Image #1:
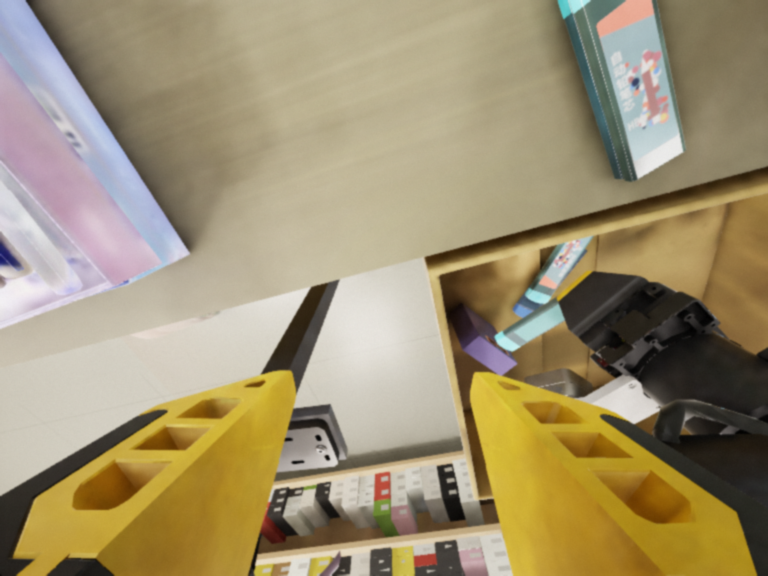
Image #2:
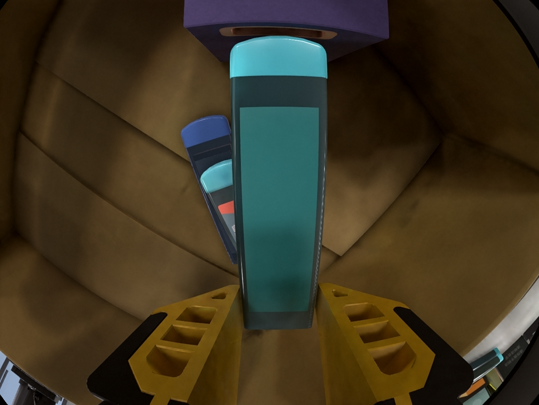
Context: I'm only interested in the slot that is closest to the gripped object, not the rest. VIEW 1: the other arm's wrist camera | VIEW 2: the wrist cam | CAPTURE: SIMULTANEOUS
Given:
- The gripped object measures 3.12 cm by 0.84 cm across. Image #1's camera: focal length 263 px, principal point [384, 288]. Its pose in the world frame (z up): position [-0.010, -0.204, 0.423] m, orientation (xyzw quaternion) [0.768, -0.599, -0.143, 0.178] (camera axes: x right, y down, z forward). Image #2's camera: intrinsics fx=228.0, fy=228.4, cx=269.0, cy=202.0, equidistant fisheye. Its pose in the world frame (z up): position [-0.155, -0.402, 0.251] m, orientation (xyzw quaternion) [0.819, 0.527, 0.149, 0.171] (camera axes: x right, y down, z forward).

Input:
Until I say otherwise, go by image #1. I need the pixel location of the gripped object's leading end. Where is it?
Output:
[501, 345]

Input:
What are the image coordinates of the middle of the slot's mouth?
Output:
[497, 345]

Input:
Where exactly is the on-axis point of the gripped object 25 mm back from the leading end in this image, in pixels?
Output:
[519, 334]

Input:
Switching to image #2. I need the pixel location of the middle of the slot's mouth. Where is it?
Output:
[278, 31]

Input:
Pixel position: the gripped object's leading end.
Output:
[278, 39]

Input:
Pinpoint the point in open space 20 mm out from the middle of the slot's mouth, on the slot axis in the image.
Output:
[278, 85]

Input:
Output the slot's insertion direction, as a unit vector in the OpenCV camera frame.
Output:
[0.00, -0.90, -0.44]

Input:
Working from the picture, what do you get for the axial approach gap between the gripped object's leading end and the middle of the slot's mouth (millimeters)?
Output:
3.7

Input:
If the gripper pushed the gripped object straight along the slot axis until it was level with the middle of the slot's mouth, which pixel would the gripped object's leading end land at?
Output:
[278, 29]

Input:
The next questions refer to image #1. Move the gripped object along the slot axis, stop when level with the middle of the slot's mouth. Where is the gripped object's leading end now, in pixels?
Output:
[498, 347]

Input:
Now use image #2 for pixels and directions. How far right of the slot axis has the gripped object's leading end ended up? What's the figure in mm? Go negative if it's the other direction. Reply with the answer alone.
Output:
-0.2

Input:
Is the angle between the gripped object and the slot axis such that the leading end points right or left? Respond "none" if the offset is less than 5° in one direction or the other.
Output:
none

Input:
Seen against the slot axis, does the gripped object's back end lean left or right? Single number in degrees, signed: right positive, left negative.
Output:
1.0

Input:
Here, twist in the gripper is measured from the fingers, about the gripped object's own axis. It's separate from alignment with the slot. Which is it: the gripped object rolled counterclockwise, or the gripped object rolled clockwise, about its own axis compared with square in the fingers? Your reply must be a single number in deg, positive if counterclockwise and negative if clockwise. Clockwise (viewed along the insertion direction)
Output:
-0.7

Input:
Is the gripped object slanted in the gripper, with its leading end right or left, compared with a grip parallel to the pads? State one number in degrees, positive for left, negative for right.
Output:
-1.8

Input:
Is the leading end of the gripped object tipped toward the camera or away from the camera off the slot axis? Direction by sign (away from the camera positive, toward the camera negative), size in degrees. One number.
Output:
10.3

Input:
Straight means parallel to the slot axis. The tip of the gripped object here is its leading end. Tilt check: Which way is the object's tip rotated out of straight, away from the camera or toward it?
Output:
The tip is rotated 10.3° away from the camera.

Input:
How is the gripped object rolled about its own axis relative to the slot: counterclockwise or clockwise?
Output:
counterclockwise

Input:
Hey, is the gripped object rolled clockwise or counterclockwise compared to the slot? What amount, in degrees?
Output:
3.9° counterclockwise
